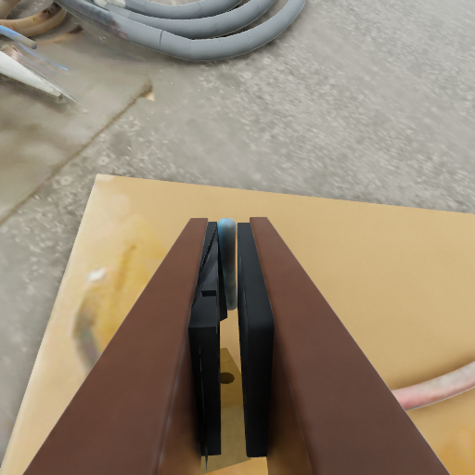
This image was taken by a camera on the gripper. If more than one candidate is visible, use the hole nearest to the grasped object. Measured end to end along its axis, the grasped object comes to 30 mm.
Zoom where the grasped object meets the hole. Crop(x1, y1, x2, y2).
crop(150, 210, 380, 440)
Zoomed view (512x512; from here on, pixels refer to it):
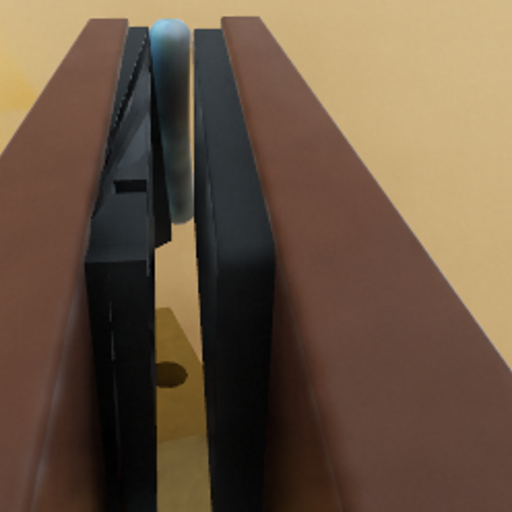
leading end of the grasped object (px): (179, 217)
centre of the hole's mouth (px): (167, 374)
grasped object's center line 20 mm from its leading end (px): (173, 97)
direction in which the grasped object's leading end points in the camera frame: [0.02, 0.85, 0.53]
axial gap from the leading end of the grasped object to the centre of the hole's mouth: 25.3 mm
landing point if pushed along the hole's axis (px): (166, 382)
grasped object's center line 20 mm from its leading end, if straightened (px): (190, 73)
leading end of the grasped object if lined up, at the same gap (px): (180, 212)
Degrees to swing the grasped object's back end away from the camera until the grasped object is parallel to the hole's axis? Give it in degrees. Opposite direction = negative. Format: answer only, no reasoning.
+22
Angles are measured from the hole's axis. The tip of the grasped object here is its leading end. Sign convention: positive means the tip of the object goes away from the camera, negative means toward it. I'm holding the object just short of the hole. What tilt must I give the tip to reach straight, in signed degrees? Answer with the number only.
-22
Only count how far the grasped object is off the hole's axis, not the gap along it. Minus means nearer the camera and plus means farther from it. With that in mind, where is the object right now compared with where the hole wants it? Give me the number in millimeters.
-1.8 mm
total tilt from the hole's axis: 23°
